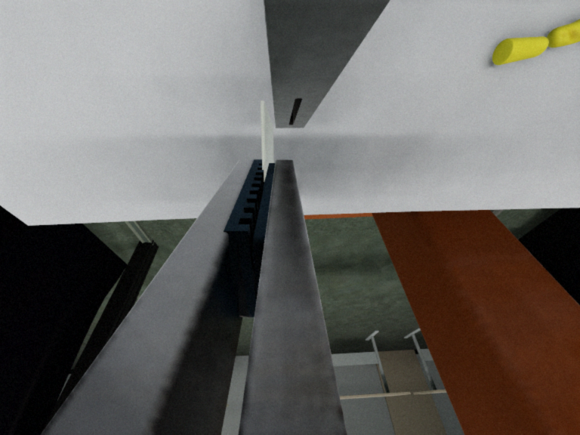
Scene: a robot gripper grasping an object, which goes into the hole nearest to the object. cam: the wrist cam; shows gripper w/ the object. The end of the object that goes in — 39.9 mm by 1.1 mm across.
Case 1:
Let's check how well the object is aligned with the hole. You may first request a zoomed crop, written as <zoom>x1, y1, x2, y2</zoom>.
<zoom>200, 60, 320, 180</zoom>
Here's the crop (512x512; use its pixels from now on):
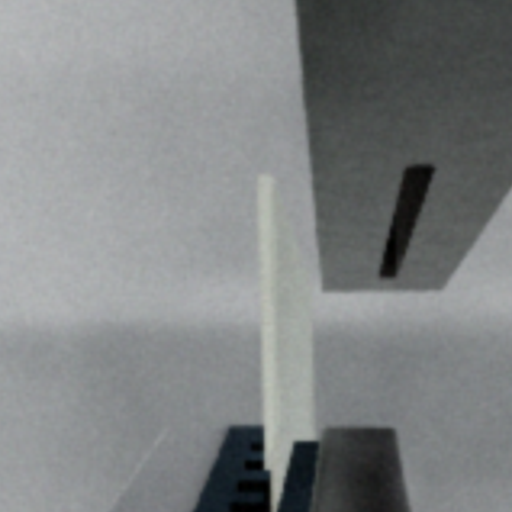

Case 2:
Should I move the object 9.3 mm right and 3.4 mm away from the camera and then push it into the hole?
No. Roll the object 2° clockwise, as seen from its tail end. Then make that move, and guide it straight in.

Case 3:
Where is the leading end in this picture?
(291, 239)

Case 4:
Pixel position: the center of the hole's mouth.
(399, 236)

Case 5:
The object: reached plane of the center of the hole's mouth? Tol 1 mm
Yes

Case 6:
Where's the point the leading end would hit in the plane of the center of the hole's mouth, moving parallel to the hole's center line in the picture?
(291, 227)

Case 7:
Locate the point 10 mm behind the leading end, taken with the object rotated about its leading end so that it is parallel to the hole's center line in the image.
(295, 365)
